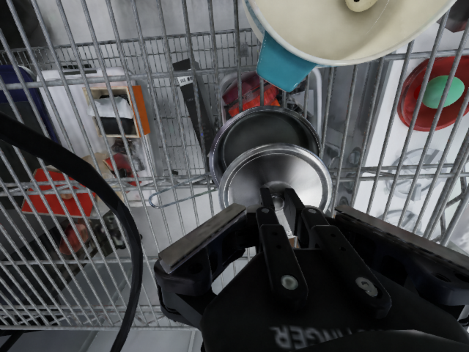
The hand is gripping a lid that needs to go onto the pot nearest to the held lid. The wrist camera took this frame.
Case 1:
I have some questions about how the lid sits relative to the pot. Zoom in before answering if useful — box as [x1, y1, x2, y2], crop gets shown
[180, 60, 410, 290]
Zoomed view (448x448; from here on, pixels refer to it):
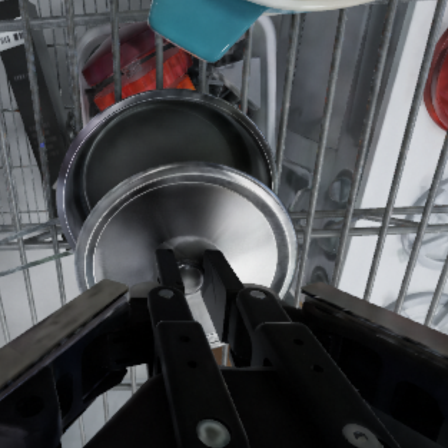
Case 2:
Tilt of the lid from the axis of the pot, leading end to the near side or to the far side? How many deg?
Near side, 1°
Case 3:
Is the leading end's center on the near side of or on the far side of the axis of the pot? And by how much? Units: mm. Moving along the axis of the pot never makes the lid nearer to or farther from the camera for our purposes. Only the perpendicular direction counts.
Far side, 27.4 mm
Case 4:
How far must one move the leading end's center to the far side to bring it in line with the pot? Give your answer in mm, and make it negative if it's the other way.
-27.4
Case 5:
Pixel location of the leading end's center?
[183, 267]
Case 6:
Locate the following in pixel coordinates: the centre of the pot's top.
[166, 204]
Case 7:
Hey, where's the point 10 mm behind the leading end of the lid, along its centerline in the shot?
[186, 279]
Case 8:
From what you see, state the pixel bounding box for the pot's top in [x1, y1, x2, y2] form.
[57, 88, 279, 296]
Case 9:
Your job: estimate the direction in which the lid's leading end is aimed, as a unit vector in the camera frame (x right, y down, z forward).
[0.05, -0.43, 0.90]
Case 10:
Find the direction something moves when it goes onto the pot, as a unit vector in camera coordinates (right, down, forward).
[0.04, -0.42, 0.91]
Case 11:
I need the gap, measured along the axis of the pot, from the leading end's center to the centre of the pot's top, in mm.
10.8 mm
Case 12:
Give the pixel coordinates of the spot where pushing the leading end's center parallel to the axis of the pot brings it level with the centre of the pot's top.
[180, 255]
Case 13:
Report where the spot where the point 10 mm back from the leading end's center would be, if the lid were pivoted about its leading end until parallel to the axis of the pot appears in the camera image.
[187, 279]
